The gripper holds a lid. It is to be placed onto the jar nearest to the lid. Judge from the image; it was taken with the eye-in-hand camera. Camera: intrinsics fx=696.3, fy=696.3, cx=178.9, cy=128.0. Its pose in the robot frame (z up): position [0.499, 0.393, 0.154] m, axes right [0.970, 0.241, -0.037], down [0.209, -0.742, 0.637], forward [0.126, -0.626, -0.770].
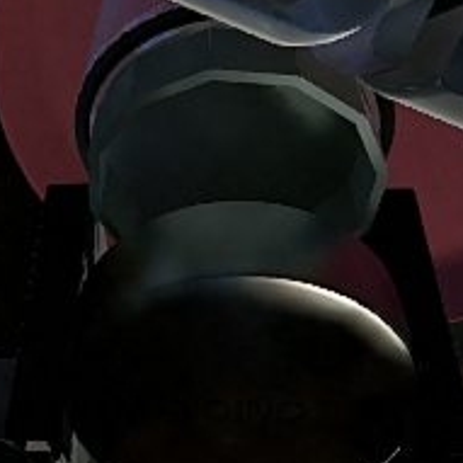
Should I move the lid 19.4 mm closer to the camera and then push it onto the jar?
Not yet. Swing the lid's rear end 9° farther from the camera, pivoting on its leading end. Then make that move, and guide it straight on.
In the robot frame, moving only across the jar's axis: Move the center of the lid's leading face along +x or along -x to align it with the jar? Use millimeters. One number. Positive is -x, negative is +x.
5.6
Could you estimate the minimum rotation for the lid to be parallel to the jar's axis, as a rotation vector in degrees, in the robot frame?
[9, 2, 0]
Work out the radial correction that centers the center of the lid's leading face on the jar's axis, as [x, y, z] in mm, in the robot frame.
[-5.6, 18.6, 0.0]
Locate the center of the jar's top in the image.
(235,192)
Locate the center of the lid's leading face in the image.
(236,329)
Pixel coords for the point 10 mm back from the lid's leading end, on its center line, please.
(239,390)
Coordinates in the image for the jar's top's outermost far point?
(237,286)
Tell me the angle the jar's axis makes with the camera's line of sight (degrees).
45
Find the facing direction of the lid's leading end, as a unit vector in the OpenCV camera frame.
[0.03, -0.51, 0.86]
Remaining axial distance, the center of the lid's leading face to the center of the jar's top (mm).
6.6 mm
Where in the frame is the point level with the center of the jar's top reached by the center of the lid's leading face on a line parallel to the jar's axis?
(234,289)
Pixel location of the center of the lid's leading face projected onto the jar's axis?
(236,232)
